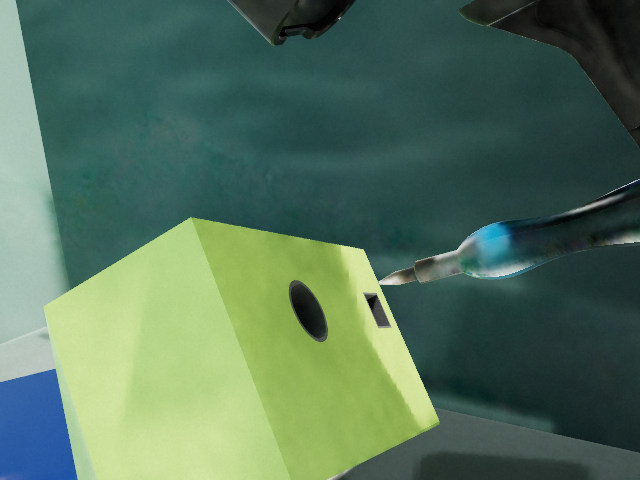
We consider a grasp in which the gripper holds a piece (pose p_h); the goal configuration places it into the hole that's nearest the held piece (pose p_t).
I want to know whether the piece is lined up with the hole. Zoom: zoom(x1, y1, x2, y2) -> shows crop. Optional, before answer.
zoom(210, 30, 550, 370)
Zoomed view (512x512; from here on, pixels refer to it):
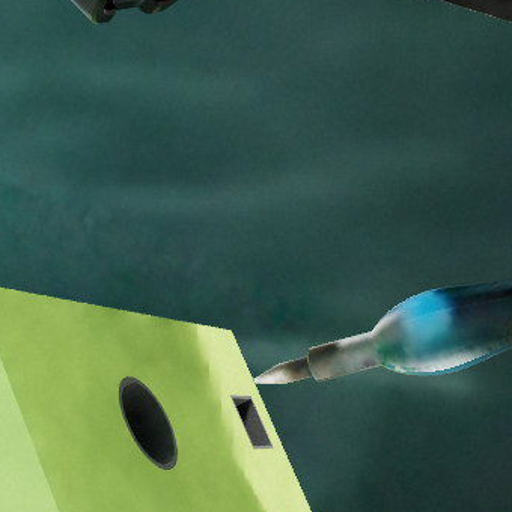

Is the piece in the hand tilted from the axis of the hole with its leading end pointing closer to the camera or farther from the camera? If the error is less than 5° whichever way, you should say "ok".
ok

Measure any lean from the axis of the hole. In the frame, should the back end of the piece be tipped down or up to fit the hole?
up

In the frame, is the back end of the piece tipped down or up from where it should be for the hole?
down

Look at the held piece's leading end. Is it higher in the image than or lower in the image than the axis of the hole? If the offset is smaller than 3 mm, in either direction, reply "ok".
ok

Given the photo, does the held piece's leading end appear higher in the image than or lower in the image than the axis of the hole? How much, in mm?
2.0 mm lower
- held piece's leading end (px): (255, 380)
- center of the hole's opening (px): (148, 422)
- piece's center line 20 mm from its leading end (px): (360, 353)
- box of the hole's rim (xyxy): [121, 381, 174, 464]
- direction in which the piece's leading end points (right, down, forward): [-0.89, 0.26, 0.38]
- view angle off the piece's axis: 71°
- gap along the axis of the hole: 22.3 mm
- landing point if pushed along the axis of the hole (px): (154, 432)
